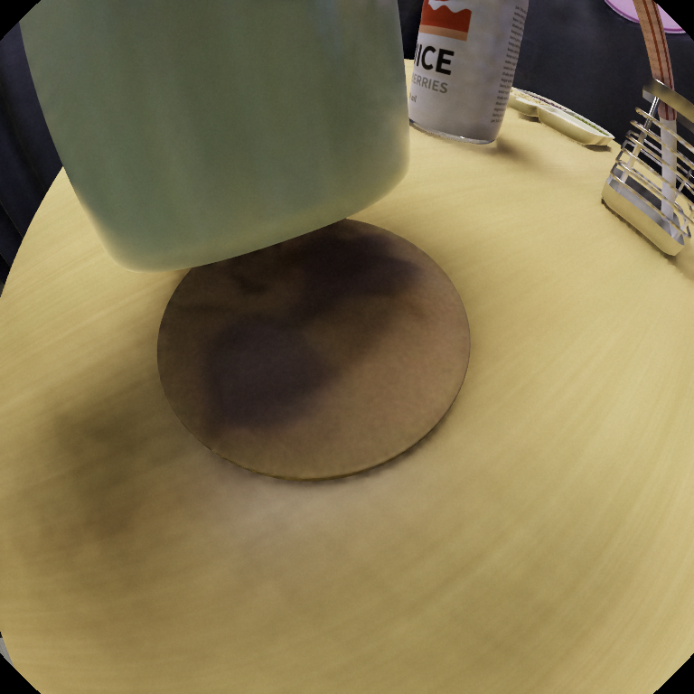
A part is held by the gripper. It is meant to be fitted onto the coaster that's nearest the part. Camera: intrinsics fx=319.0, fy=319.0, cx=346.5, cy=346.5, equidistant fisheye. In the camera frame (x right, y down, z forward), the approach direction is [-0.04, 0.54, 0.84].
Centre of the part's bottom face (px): (253, 188)

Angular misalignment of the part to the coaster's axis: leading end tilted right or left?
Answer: Right

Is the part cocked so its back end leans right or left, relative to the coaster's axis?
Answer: Left
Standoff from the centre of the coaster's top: 26.5 mm

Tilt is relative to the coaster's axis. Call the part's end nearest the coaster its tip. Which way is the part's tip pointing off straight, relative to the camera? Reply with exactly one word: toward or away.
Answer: toward
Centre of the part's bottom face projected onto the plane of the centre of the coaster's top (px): (266, 262)
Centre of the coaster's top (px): (310, 308)

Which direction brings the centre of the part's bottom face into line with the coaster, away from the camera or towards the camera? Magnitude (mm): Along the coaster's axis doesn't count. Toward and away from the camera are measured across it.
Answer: Towards, 21.7 mm

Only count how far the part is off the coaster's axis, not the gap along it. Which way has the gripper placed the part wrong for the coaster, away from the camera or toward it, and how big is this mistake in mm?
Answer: Away from the camera, 21.7 mm.

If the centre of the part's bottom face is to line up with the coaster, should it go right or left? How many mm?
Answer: Right, 10.4 mm

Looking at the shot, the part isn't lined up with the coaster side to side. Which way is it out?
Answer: Left
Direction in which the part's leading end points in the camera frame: [0.13, 0.68, 0.72]
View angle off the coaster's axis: 40°
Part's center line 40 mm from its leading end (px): (215, 43)
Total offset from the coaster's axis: 24.0 mm
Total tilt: 14°
